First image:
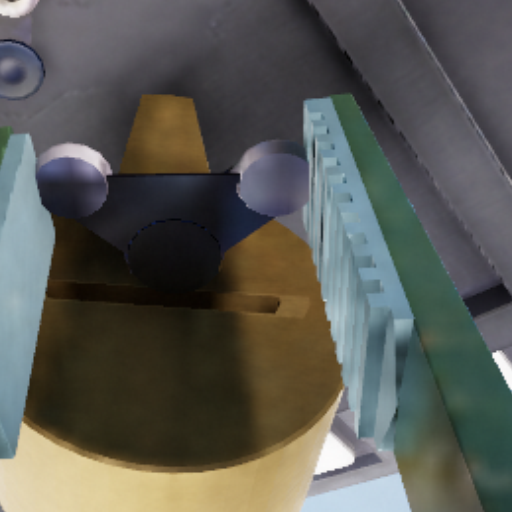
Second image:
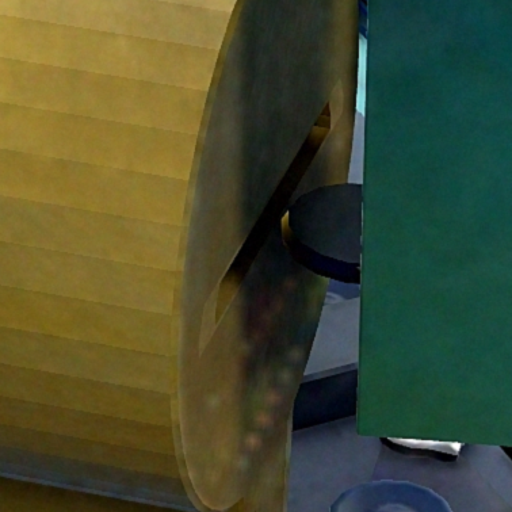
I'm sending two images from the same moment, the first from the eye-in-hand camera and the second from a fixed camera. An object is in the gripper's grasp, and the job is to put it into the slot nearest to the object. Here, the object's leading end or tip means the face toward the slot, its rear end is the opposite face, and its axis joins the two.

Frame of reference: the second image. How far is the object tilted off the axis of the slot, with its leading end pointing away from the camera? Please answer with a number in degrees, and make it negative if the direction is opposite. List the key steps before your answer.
Leading end at [281, 217]
10 mm back along its center line: [370, 234]
If it were straight, that would be at [369, 232]
The difference has a component of 2.2 px farther from the camera
At about 1.85 px/mm, that's 2.2 / 1.85 = 1.2 mm
Its rear end leans asin(1.2 / 10) = 7° that way, so its leading end points closer to the camera
Final answer: -7

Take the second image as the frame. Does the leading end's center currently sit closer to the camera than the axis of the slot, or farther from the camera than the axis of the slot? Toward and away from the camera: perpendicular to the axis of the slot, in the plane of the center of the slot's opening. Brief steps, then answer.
The second image: leading end at [281, 217], slot at [276, 204]
The first image: leading end at [174, 292], slot at [161, 297]
Let g be the gap along the axis, d the offset away from the second image's camera, and s the offset downward in the second image
s ≈ 1.4 mm
In the second image it looks 0.8 mm out along the axis: 0.97 g + 0.24 d = 0.8
In the first image it looks 2.4 mm across the axis (right is positive): -0.87 d + 0.5 s = 2.4
Solving: g = 1.3 mm, d = -2.0 mm
Final answer: Closer

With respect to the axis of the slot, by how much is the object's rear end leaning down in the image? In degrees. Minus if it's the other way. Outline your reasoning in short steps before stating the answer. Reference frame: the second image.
Leading end at [281, 217]
10 mm back along its center line: [370, 234]
If it were straight, that would be at [369, 232]
The difference has a component of 1.9 px down in the image
At about 9.07 px/mm, that's 1.9 / 9.07 = 0.2 mm
Its rear end leans asin(0.2 / 10) = 1° that way, so its leading end points up in the image
Final answer: +1

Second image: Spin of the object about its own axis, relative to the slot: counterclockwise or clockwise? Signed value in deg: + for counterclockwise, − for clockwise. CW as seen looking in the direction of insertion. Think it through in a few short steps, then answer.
Across its leading end, its midline runs from [280, 227] to [282, 208]
Matched to the slot, that would run from [280, 227] to [282, 208]
So it's rolled about 0°
Final answer: 0

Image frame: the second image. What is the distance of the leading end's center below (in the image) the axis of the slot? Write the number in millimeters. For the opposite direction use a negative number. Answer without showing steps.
+1.4

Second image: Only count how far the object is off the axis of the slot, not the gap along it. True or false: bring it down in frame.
False
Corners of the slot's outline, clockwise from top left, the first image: [44, 280], [279, 296], [282, 314], [40, 297]
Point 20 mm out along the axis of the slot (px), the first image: [168, 213]
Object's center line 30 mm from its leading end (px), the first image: [173, 150]
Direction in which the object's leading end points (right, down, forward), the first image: [0.05, 0.85, 0.53]
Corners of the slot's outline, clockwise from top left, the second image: [331, 95], [330, 128], [215, 326], [215, 290]
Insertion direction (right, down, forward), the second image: [-0.98, -0.16, 0.15]
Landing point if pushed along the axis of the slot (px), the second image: [270, 215]
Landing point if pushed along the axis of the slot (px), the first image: [174, 297]
